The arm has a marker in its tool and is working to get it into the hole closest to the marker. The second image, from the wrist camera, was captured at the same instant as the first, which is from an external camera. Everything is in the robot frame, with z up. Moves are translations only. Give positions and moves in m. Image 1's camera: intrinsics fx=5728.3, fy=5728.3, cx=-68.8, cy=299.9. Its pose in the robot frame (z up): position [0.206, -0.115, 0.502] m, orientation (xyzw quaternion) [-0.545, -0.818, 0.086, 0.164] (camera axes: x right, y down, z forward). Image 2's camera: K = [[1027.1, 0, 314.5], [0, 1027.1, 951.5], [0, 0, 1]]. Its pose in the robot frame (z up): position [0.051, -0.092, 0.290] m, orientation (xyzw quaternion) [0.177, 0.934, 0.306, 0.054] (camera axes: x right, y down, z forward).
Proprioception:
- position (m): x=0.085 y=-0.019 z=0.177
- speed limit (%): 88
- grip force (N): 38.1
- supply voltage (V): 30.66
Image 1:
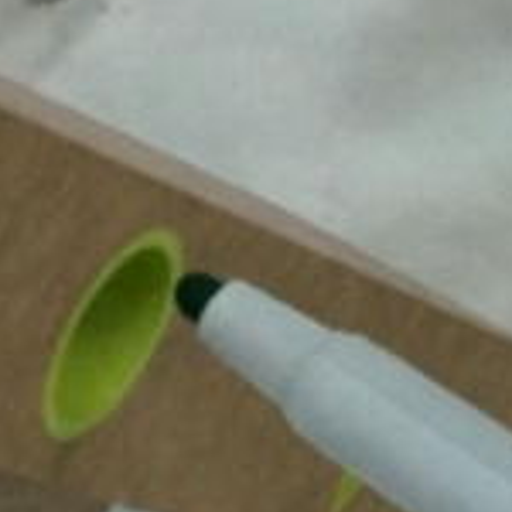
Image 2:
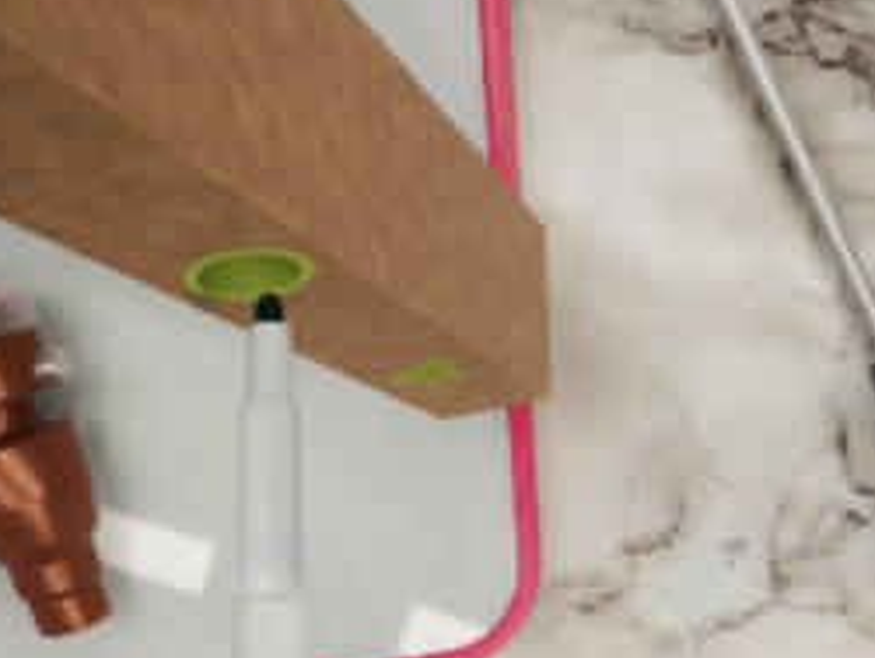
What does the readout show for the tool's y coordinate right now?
-0.019

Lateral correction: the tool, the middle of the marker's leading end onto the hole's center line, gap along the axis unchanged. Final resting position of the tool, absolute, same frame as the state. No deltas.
x=0.088 y=-0.017 z=0.170
